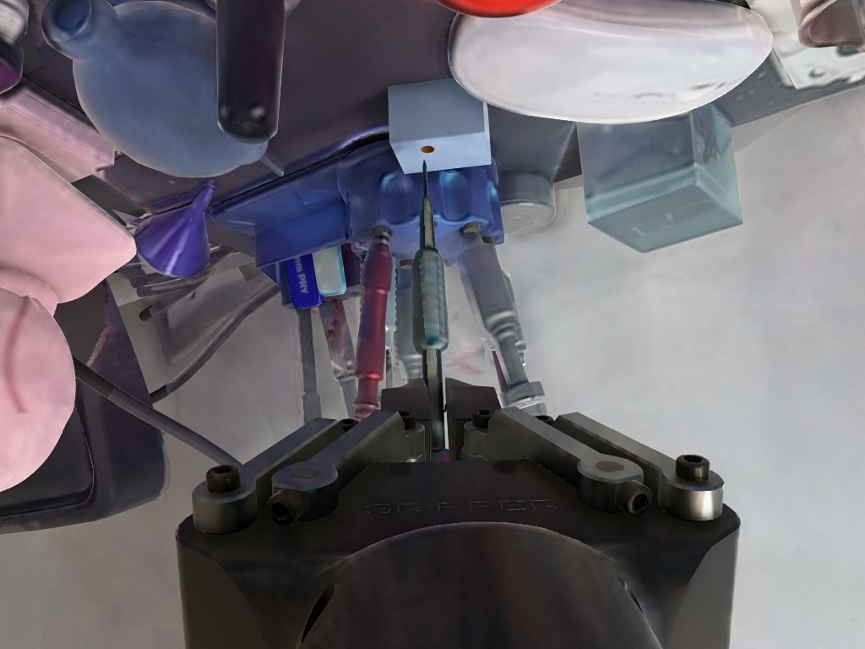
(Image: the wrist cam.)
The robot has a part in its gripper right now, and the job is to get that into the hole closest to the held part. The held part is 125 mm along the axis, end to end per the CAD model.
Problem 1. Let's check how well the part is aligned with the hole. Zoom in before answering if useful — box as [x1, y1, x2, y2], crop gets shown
[360, 80, 510, 230]
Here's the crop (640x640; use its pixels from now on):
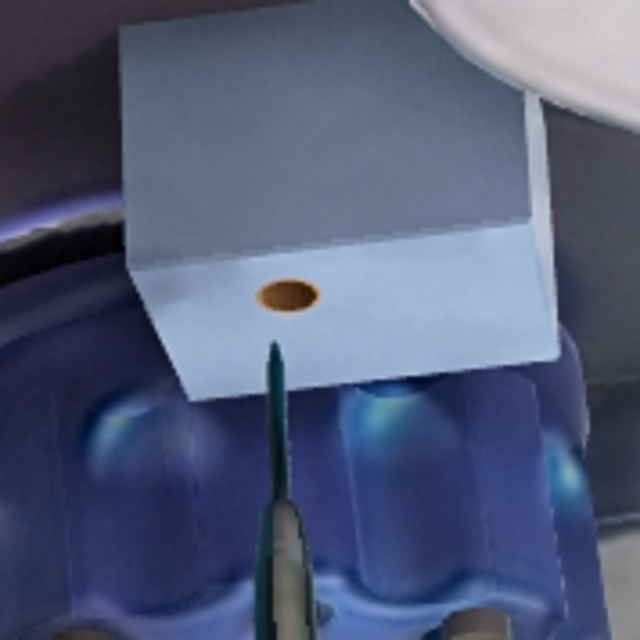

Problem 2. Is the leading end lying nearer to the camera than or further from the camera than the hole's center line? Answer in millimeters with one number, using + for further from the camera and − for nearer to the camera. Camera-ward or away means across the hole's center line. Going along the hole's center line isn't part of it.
-8.4

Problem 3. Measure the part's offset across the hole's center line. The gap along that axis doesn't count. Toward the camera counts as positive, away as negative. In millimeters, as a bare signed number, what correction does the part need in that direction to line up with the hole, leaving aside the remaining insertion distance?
-8.4

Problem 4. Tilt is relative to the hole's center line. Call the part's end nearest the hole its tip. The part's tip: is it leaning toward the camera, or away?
away

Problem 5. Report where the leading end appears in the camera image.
(274, 343)

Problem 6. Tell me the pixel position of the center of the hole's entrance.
(288, 296)

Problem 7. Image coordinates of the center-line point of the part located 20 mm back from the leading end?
(283, 526)

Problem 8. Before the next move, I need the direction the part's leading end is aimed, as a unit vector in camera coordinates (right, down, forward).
[-0.04, -0.88, 0.48]

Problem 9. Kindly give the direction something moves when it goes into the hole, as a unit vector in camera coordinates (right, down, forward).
[-0.04, -0.97, 0.24]

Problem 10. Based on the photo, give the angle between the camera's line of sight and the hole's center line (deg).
62

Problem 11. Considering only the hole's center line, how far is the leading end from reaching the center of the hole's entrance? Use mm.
8.9 mm

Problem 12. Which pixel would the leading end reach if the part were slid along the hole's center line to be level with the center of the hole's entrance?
(271, 251)

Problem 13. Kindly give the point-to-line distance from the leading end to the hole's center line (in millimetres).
8.6
